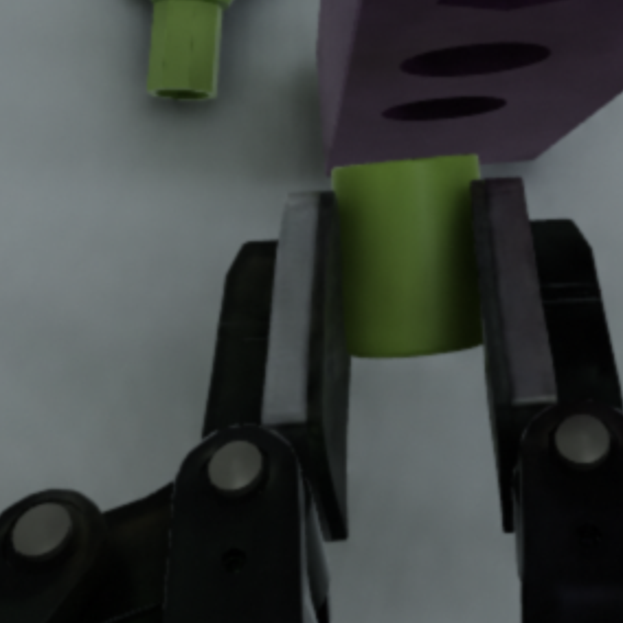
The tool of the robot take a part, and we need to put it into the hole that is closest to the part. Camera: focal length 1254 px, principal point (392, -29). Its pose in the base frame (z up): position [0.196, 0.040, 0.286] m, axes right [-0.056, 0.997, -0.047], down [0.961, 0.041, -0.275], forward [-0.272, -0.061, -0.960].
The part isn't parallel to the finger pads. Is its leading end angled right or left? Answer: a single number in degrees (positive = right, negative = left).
-1
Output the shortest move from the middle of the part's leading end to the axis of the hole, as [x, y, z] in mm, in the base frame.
[-1.6, 10.8, -1.9]
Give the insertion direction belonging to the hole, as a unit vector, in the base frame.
[-0.99, -0.14, 0.00]
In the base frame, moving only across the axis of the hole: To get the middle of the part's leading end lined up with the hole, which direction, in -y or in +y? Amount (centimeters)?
+y, 1.08 cm
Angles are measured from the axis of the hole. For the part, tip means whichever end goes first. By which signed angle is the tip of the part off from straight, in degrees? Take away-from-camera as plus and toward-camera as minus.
-6°
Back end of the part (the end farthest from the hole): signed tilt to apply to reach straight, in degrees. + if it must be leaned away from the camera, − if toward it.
-6°
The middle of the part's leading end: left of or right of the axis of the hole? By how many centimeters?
Left, 1.09 cm
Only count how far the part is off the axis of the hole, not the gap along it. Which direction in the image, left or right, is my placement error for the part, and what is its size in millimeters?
Left, 10.9 mm
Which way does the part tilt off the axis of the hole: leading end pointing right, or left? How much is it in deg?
0 deg
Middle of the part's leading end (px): (404, 161)
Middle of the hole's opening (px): (475, 60)
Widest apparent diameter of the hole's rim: 152 px
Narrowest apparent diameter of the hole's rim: 30 px
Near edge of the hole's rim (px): (475, 43)
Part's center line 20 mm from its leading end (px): (419, 315)
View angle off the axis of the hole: 78 deg
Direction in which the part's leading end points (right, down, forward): [-0.10, -0.98, 0.18]
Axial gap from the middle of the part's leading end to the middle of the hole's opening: 1.30 cm
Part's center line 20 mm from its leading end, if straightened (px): (418, 316)
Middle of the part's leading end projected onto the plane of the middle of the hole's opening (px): (395, 65)
